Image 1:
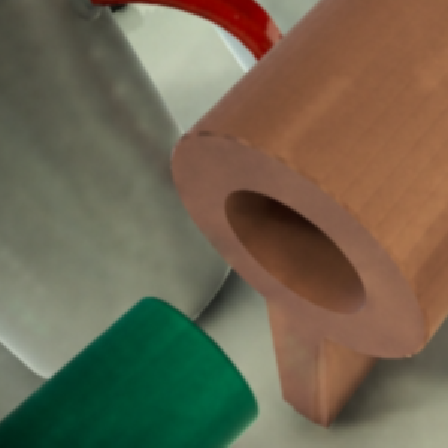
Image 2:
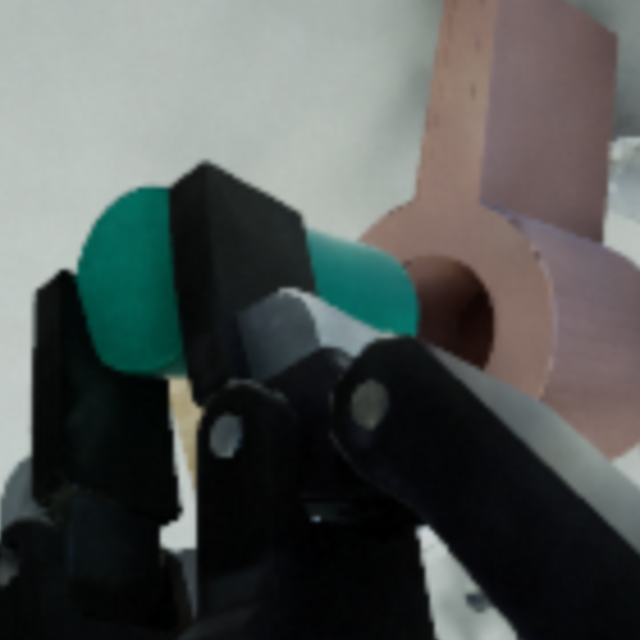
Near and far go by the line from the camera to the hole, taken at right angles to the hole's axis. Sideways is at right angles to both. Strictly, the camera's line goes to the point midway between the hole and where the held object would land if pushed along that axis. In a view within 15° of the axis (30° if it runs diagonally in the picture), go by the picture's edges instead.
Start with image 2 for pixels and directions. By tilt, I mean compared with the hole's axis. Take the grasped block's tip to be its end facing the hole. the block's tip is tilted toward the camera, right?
no
